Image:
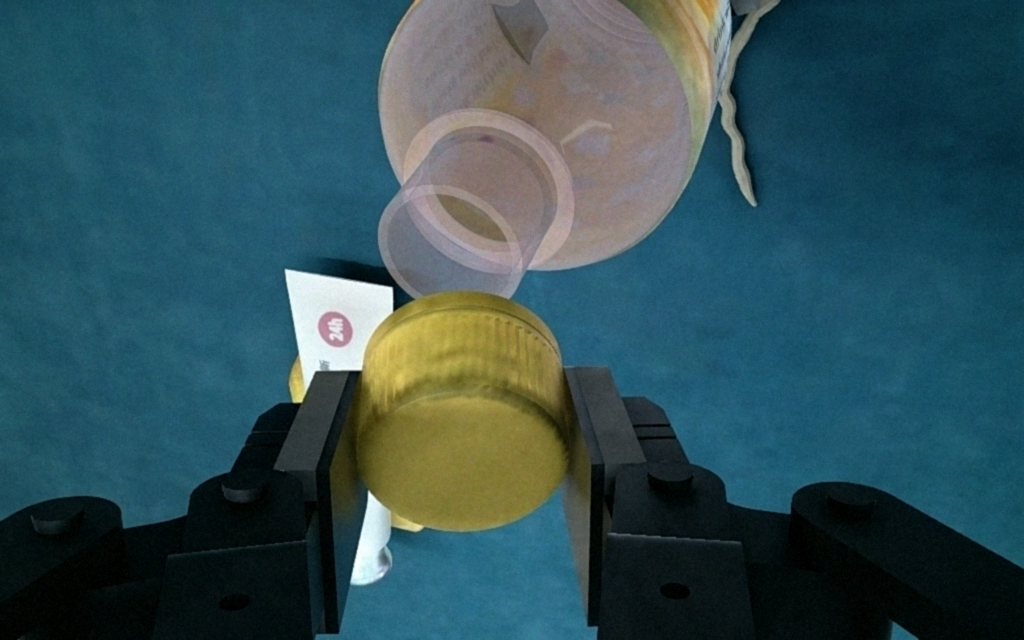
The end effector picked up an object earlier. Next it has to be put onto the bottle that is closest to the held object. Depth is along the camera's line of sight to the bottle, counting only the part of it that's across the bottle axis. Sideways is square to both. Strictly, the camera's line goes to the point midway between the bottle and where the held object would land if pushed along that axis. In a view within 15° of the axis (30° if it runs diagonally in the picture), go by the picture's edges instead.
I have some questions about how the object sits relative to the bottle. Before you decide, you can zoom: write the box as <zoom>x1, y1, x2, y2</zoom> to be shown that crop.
<zoom>290, 80, 790, 580</zoom>
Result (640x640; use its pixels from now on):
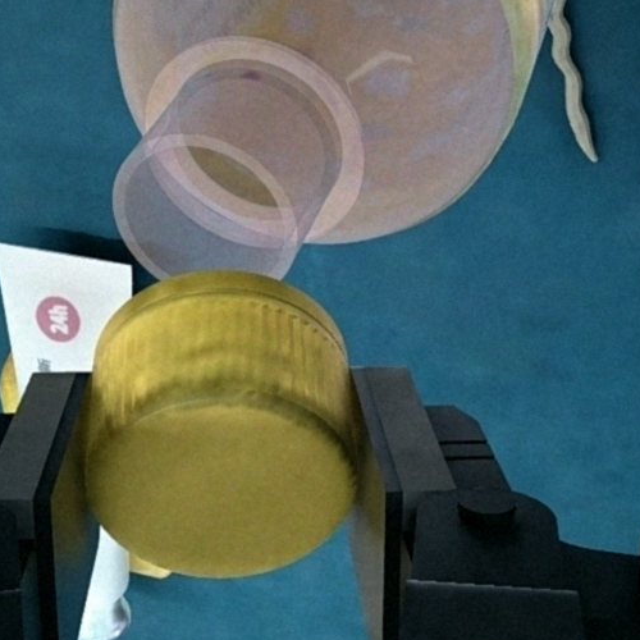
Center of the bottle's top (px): [202, 221]
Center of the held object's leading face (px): [221, 371]
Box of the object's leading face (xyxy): [93, 270, 346, 461]
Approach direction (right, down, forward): [0.31, -0.57, 0.76]
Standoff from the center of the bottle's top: 18.2 mm
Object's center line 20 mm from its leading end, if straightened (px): [158, 482]
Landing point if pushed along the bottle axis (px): [268, 287]

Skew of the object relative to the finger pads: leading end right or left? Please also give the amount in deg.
0°

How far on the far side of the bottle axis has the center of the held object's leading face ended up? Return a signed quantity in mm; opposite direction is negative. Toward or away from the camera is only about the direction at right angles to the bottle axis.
3.6

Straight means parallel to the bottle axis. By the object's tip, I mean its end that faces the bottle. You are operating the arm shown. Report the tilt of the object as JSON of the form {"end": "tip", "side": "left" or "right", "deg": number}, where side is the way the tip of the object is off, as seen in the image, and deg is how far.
{"end": "tip", "side": "left", "deg": 19}

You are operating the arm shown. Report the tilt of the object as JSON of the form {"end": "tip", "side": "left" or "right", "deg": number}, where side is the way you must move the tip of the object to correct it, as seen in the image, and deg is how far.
{"end": "tip", "side": "right", "deg": 19}
